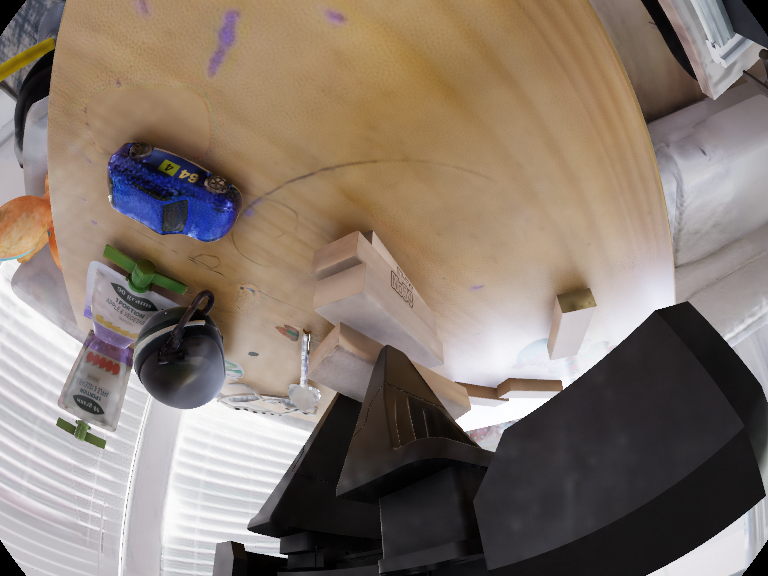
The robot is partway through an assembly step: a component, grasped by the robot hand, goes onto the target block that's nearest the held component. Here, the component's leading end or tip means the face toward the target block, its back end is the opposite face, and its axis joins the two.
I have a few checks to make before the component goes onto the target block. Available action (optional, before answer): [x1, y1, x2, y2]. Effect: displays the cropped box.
[250, 200, 500, 450]
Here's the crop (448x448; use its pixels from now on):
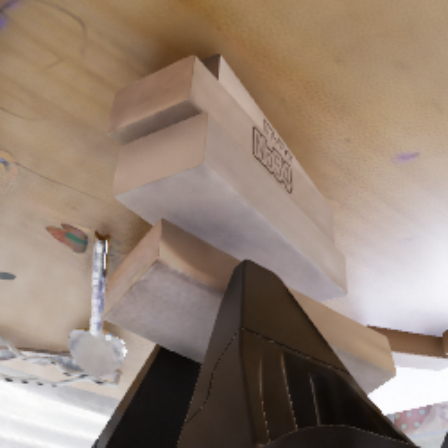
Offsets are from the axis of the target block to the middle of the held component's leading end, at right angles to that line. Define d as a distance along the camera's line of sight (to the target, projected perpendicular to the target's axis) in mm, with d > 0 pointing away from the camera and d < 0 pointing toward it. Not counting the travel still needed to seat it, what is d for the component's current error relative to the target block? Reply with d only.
10.4
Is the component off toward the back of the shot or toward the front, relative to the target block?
Toward the back
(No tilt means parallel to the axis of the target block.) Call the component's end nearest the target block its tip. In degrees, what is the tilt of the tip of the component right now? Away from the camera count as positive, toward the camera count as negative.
+20.0°
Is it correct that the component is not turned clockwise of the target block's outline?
Yes
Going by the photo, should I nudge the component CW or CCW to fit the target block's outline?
Nudge it 20.4° CW.
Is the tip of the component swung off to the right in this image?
No.
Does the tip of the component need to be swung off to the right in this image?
Yes.
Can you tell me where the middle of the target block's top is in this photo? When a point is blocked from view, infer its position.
(246, 255)
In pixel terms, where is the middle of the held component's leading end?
(258, 311)
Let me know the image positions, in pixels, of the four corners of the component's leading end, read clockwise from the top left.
(162, 215), (387, 335), (327, 378), (108, 276)
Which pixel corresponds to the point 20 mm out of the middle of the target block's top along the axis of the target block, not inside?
(244, 329)
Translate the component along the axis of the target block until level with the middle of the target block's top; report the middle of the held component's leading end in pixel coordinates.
(258, 273)
